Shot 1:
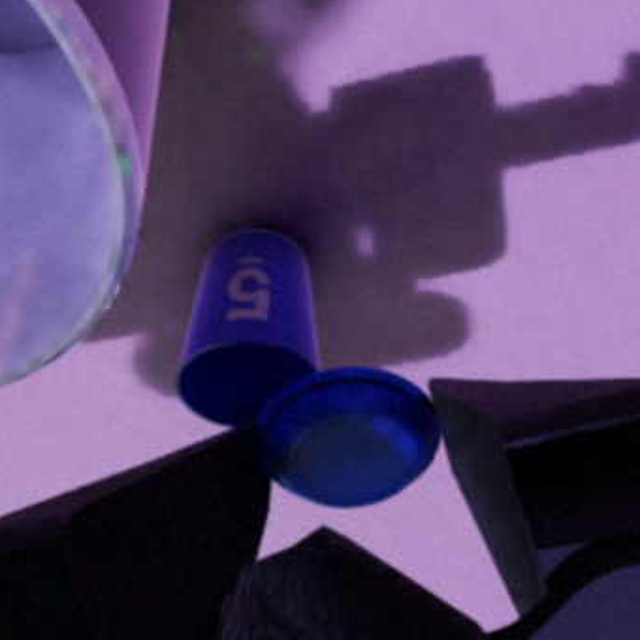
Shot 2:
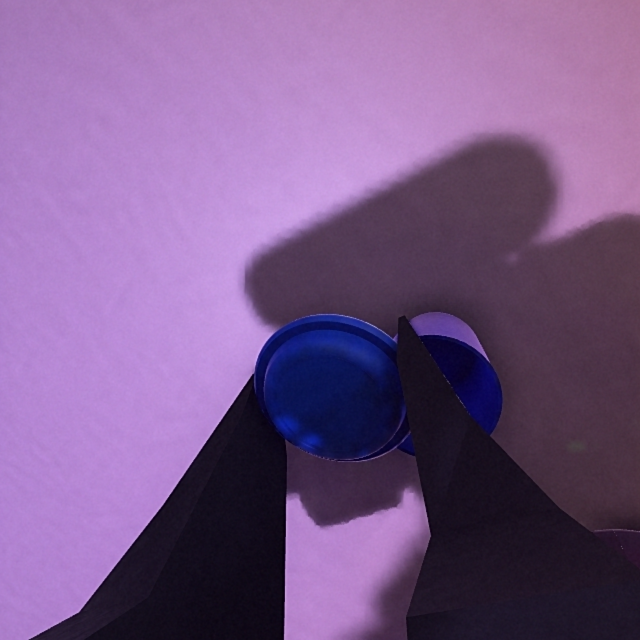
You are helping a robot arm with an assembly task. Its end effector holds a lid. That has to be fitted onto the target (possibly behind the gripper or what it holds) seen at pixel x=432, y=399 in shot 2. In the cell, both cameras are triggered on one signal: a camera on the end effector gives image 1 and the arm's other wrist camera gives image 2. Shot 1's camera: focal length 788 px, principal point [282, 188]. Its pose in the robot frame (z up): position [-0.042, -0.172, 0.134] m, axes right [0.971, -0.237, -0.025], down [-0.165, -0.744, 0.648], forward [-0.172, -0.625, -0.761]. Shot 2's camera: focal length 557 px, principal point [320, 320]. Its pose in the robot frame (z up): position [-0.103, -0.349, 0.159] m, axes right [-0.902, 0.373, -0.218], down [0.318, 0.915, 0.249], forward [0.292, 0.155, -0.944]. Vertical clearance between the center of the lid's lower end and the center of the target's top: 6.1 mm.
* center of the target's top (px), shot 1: [248, 388]
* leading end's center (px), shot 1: [347, 433]
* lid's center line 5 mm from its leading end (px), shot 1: [349, 452]
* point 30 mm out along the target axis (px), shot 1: [239, 529]
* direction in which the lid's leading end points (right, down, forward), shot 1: [-0.03, -0.49, 0.87]
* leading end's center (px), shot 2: [336, 388]
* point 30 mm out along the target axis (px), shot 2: [427, 463]
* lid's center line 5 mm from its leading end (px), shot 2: [331, 400]
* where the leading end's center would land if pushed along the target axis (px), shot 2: [341, 379]
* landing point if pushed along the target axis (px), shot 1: [346, 408]
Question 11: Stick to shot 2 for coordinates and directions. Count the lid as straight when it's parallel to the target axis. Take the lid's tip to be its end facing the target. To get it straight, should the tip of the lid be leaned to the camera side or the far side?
Lean it 11° to the far side.
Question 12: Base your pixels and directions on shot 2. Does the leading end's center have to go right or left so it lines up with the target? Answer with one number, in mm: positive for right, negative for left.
+21.4
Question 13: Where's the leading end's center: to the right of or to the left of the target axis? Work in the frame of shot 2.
left
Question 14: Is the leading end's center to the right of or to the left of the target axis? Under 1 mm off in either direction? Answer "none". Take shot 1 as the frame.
right
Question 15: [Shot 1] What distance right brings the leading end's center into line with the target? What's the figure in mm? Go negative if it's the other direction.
-20.5
